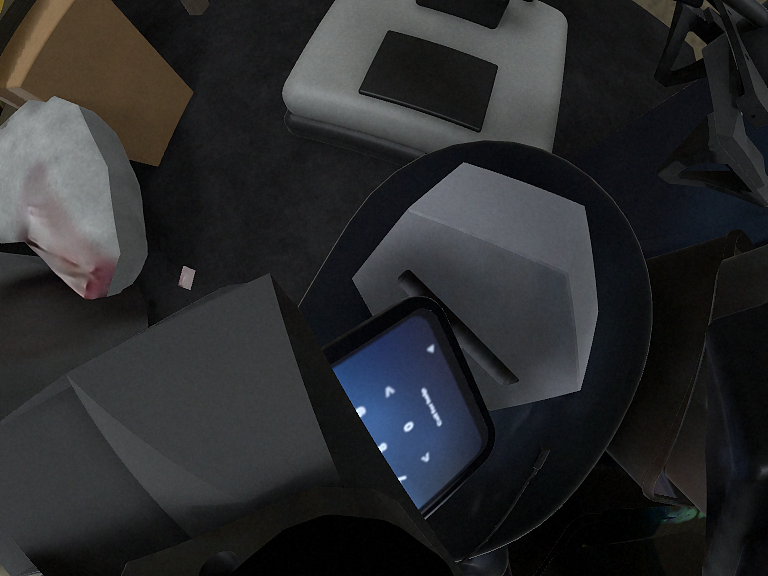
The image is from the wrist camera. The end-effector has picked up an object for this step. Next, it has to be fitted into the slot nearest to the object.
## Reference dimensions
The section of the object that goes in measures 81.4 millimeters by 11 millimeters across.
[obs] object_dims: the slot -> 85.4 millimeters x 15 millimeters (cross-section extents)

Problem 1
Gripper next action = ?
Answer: Tilt the object's back end 15° to the right, pivoting on its leading end. Turn it 15° anticlockwise, as seen from its back end. Shift the object 11.9 mm to the left and 17.8 mm further from the camera. Then slide it straight in.
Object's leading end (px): (465, 371)
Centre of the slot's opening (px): (459, 332)
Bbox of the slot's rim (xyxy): [394, 267, 520, 386]
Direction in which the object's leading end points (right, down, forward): [0.76, -0.43, 0.49]
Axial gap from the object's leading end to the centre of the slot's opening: 29.8 mm
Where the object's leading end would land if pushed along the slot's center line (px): (491, 325)
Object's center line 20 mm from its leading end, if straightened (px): (443, 409)
